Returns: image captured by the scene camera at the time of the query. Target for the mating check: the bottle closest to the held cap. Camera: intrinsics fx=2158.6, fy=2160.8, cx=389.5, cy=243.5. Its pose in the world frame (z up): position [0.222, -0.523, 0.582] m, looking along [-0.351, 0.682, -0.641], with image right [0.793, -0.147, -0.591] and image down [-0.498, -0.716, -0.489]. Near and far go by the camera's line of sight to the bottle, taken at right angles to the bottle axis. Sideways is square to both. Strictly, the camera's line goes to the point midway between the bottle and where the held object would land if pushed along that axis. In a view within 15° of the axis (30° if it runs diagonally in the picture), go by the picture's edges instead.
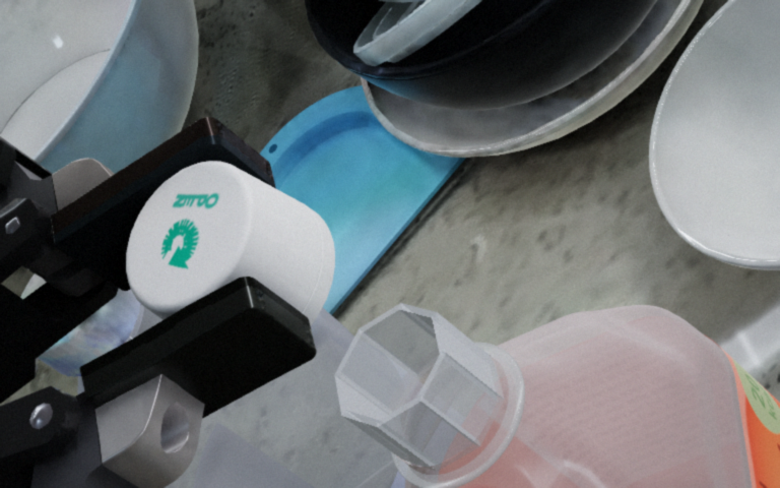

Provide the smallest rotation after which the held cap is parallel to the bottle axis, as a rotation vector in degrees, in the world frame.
[-6, 1, 0]

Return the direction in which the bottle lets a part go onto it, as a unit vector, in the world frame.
[0.00, 0.00, -1.00]

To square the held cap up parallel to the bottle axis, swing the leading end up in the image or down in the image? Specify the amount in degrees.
4° down

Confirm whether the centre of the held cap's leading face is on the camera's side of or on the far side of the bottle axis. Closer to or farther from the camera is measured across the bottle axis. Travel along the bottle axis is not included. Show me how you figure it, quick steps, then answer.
Leading end at [266, 284], bottle at [388, 364]
Gap along the axis ≈ 32.3 mm
Pushed straight on, it lands at [370, 363]
Its miss has a component of 15.5 px away from the camera
Scale that way ≈ 3.42 px/mm
Offset = 15.5 / 3.42 = 4.5 mm
Answer: Far side

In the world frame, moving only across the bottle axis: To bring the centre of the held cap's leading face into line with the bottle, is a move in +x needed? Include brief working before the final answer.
Move down in the image ≈ -2.1 mm, along [-0.86, -0.51, 0.00]
Move away from the camera ≈ -4.5 mm, along [-0.51, 0.86, 0.00]
x: -2.1 × -0.86 + -4.5 × -0.51 = 4.1 mm
Answer: Yes

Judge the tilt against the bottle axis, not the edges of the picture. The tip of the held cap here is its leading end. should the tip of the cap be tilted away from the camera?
no

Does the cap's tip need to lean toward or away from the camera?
It needs to lean toward the camera.

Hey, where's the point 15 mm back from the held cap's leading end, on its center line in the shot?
[214, 252]

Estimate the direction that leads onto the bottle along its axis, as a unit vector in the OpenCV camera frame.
[0.59, 0.49, 0.64]

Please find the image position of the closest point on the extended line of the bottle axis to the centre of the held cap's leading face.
[285, 284]
